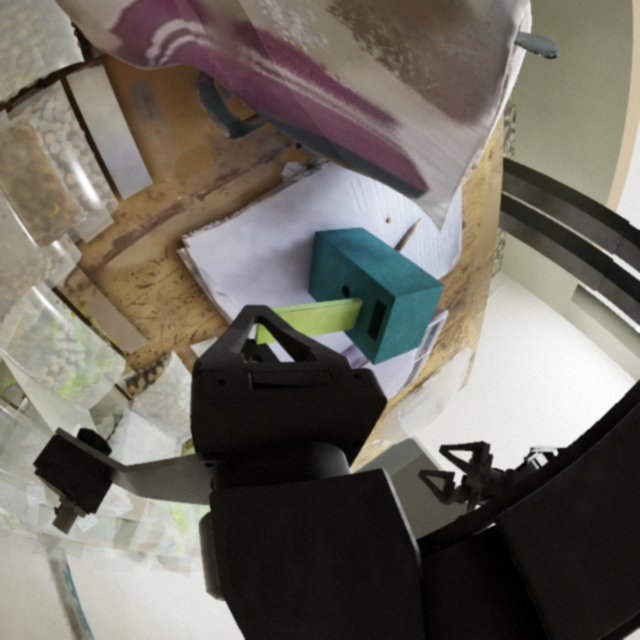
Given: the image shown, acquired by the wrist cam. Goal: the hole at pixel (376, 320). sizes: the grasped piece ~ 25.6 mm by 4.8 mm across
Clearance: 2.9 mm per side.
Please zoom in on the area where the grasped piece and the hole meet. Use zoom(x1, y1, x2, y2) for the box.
zoom(210, 230, 410, 430)
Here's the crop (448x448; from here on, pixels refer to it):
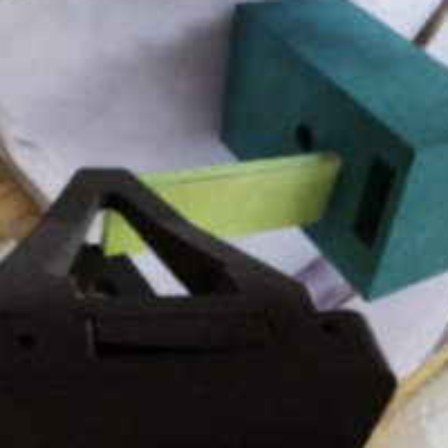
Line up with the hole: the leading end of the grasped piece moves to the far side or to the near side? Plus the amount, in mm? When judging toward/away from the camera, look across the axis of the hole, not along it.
near side, 18.0 mm
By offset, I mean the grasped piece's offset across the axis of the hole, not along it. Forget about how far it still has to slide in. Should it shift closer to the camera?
Yes
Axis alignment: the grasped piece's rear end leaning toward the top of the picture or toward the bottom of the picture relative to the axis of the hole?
up
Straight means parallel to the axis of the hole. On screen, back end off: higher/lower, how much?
Higher, 5°
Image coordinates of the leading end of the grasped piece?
(327, 187)
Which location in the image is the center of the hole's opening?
(372, 203)
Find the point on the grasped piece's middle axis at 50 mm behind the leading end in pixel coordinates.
(189, 207)
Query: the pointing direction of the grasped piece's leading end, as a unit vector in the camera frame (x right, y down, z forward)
[0.87, -0.13, 0.48]
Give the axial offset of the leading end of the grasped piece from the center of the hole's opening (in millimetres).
2.2 mm
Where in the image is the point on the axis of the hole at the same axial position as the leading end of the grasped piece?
(367, 205)
